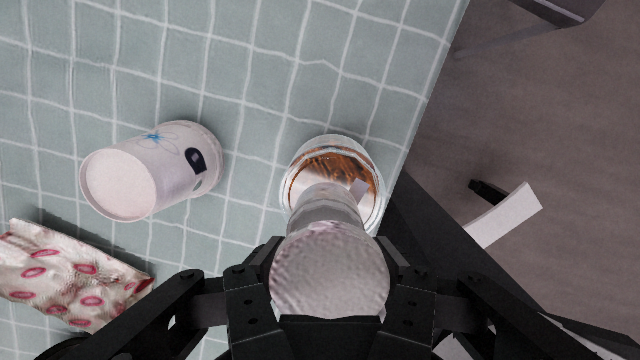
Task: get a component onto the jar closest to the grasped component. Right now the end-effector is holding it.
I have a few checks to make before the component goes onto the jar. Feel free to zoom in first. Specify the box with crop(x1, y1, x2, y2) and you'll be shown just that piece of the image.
crop(230, 120, 410, 300)
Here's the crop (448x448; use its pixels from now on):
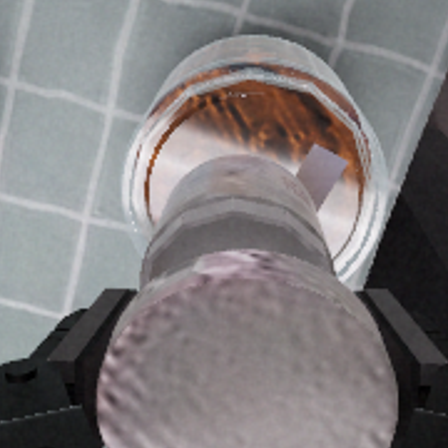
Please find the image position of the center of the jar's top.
(237, 304)
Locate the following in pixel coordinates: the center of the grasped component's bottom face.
(245, 376)
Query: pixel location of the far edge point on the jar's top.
(235, 389)
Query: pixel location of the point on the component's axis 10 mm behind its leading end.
(246, 410)
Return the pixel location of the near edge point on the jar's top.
(238, 210)
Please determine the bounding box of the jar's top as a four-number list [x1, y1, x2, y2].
[138, 212, 337, 388]
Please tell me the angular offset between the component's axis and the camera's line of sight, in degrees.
35
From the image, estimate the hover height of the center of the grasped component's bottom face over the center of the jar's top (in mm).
32.0
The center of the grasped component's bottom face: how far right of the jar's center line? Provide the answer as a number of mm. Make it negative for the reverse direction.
2.2
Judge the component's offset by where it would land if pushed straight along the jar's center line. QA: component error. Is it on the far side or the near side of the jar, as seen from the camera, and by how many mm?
Near side, 2.9 mm
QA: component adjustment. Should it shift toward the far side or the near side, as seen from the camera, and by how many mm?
Far side, 2.9 mm
